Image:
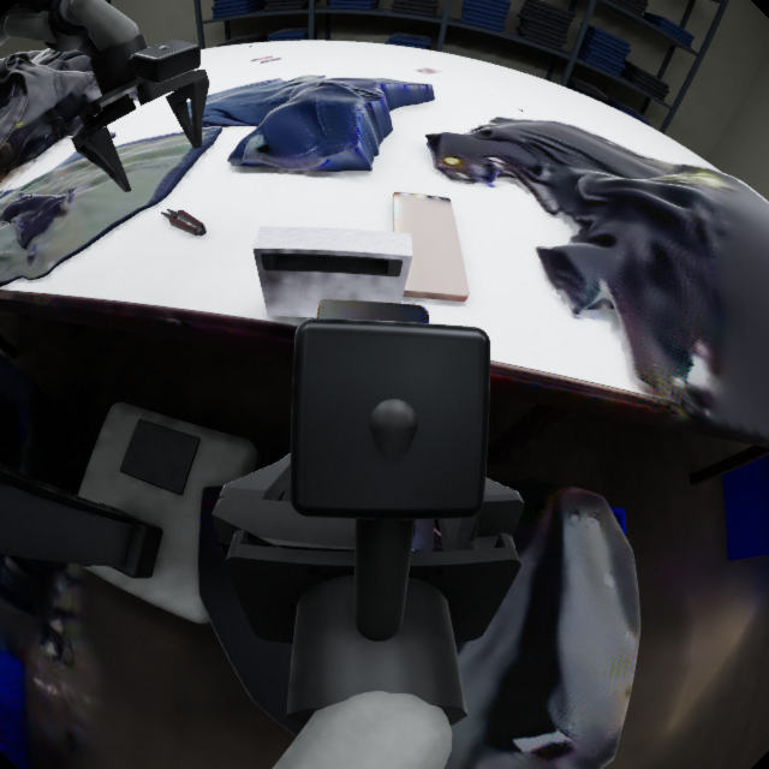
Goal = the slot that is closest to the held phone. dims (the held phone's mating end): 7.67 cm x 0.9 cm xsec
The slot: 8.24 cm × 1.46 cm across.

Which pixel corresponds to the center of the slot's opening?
(330, 264)
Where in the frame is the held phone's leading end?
(373, 304)
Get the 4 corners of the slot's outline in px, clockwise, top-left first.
(273, 254), (389, 260), (387, 274), (275, 269)
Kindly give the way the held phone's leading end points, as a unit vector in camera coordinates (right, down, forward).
[0.02, -0.94, 0.34]
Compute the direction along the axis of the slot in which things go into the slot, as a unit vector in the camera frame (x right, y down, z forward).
[0.00, -0.89, 0.45]
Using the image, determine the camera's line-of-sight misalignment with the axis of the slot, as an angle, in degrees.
44.6
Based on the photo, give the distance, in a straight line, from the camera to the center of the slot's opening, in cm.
26.6 cm
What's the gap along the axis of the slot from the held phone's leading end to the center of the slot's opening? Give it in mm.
27.4 mm
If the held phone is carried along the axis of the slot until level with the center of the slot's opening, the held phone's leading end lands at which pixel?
(373, 275)
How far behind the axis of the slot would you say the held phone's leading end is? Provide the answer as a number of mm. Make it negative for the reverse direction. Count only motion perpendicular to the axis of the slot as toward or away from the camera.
9.3
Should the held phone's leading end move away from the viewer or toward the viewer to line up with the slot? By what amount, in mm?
9.3 mm toward
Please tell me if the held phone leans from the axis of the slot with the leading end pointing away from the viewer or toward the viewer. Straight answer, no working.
toward
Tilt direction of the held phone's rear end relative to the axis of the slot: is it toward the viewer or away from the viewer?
away
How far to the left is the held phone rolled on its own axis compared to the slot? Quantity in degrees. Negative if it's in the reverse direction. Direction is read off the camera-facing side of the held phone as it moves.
0.5
